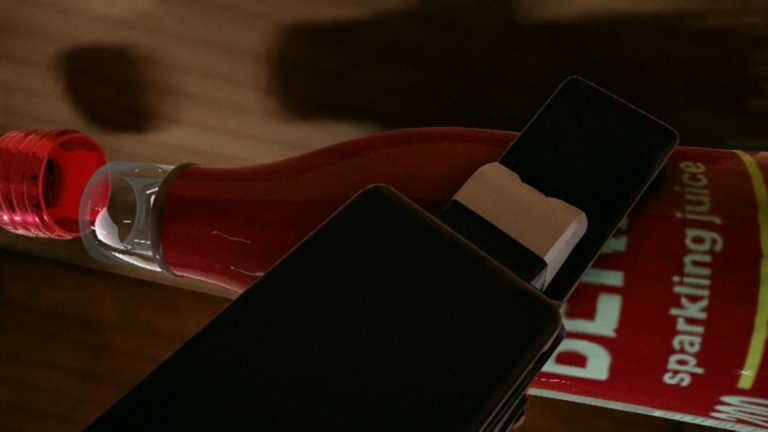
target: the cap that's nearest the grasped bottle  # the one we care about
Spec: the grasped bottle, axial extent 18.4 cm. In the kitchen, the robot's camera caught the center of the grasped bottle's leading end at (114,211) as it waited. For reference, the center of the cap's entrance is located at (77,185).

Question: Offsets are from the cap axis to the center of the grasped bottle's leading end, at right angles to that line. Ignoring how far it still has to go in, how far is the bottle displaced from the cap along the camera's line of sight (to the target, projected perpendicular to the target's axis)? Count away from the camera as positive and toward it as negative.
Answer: -7.0 mm

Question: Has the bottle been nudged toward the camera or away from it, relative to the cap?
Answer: Toward it

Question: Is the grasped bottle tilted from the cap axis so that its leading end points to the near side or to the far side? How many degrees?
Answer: Far side, 1 deg

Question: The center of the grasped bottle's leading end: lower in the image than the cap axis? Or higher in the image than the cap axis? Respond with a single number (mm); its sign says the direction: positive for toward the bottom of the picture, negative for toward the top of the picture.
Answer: 6.0

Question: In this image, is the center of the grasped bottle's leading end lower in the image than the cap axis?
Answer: Yes

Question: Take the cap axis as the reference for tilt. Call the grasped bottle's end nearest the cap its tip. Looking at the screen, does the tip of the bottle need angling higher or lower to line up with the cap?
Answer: Lower

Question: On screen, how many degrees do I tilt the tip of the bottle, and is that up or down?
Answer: 2°, down
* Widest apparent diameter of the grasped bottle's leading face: 102 px
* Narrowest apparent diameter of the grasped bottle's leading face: 66 px

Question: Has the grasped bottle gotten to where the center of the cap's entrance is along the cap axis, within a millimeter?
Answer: No
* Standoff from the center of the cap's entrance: 16.0 mm
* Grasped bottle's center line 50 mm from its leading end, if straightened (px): (312,226)
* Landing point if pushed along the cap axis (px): (56,207)
